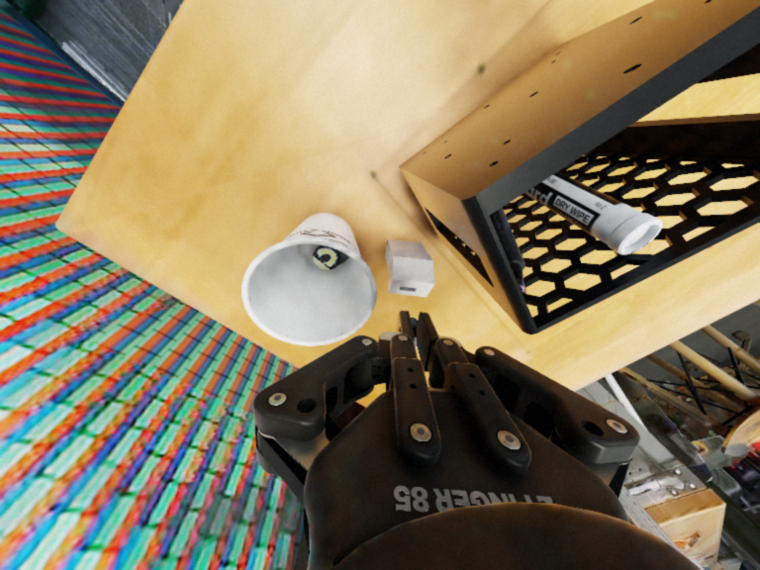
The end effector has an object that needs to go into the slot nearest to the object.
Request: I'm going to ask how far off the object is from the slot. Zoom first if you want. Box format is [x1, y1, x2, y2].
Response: [360, 240, 460, 340]
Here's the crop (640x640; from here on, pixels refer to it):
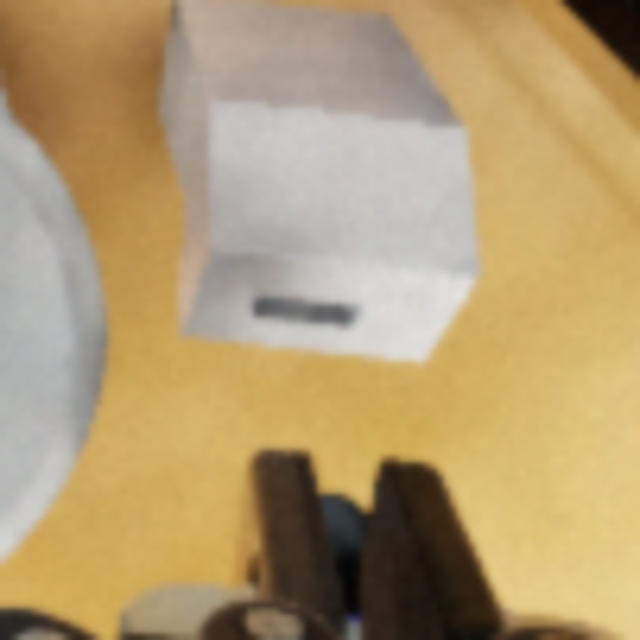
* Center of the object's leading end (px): (327,497)
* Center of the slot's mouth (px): (305,311)
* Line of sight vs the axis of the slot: 59°
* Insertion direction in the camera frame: [0.04, -0.85, 0.53]
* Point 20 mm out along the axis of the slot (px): (308,456)
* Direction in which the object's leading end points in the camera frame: [0.11, -0.81, 0.58]
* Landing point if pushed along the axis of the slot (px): (322,303)

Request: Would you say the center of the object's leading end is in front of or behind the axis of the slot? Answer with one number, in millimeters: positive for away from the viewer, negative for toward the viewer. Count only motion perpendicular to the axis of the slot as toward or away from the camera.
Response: -1.9

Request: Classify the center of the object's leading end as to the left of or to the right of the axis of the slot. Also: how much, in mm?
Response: 2.1 mm right

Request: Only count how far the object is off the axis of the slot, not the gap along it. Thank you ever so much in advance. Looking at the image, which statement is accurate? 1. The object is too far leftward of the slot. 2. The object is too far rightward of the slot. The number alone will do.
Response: 2

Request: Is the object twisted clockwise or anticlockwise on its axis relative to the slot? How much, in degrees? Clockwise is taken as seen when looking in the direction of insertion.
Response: Can't tell exactly from this view: probably between 7° clockwise and 24° anticlockwise. A closer look or another angle would help.

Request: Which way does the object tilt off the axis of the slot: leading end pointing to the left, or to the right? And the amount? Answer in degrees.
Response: 3° right
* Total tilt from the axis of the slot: 5°
